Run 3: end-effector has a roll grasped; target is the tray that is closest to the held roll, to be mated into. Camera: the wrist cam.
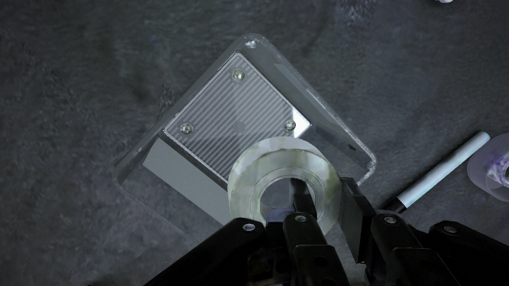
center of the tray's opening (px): (251, 171)
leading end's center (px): (280, 185)
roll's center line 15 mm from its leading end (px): (286, 199)
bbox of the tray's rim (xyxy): [110, 31, 377, 279]
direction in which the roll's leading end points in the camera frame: [-0.15, -0.31, 0.94]
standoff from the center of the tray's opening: 2 mm
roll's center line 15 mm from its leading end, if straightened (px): (286, 199)
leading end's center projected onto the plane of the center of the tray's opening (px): (279, 183)
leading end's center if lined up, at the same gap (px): (252, 173)
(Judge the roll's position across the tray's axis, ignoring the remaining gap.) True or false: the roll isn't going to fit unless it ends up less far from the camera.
True
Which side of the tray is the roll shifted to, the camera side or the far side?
The far side, 12 mm.
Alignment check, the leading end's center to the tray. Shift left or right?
left
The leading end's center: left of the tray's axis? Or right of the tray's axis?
right
